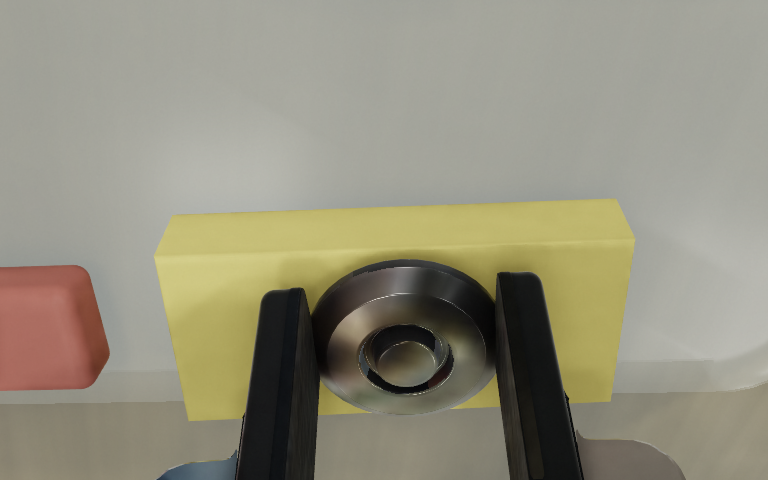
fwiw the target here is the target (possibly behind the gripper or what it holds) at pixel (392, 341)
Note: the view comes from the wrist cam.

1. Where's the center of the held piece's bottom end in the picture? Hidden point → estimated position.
(405, 338)

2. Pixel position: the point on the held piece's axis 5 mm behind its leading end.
(406, 358)

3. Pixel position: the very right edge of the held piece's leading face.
(504, 338)

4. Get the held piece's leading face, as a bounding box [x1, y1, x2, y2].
[306, 257, 504, 408]

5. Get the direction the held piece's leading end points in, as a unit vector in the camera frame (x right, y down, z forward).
[0.01, -0.55, 0.83]

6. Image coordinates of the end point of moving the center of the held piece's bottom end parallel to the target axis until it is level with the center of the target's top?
(405, 330)

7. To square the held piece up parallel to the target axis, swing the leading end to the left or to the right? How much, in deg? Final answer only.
0.7° right

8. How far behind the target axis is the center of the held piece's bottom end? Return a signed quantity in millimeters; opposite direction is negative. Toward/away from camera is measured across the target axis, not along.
-2.5

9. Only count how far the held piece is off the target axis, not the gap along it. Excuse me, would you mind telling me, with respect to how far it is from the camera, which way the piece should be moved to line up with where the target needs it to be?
Farther from the camera

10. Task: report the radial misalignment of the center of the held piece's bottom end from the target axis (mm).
3.4
